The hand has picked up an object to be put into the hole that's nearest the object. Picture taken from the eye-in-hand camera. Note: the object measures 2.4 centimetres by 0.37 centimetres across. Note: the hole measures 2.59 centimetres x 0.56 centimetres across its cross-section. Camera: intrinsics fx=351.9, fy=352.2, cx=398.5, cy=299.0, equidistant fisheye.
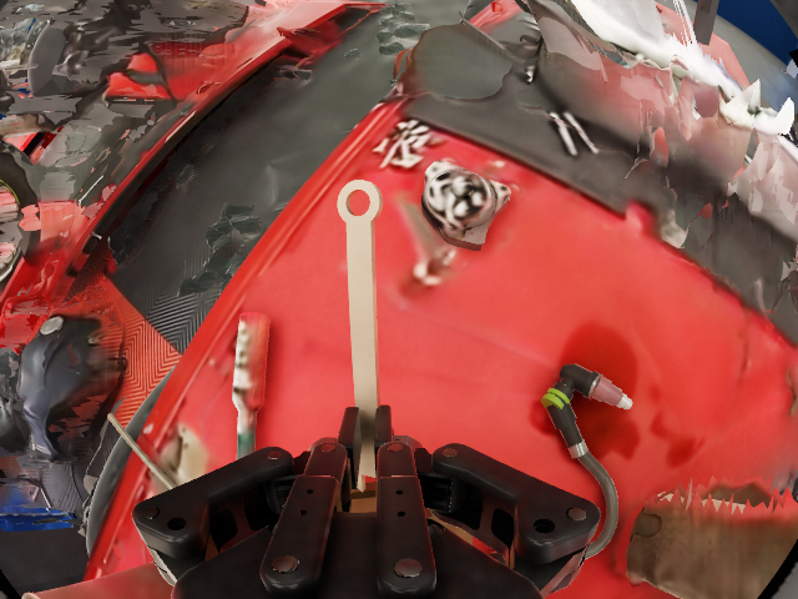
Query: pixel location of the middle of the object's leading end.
[373, 492]
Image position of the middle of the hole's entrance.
[373, 493]
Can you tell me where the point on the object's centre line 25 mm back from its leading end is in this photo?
[371, 455]
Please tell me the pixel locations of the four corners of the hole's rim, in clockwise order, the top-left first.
[349, 492], [397, 487], [398, 494], [349, 499]
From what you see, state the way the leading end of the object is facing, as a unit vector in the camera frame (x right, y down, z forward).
[0.02, 0.98, 0.18]
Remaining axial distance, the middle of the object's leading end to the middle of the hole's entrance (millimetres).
1.1 mm
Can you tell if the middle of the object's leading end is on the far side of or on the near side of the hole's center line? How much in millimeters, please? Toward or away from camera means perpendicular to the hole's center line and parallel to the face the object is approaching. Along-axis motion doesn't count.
0.4 mm to the near side
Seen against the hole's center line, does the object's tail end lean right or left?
Right
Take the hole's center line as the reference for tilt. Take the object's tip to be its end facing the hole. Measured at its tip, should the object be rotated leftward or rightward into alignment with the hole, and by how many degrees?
Rightward, 8.1°
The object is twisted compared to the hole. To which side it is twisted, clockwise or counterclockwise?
Clockwise
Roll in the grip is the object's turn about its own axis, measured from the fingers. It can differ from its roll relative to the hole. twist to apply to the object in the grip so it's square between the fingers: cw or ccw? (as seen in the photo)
ccw
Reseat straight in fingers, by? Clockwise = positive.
-21.5°
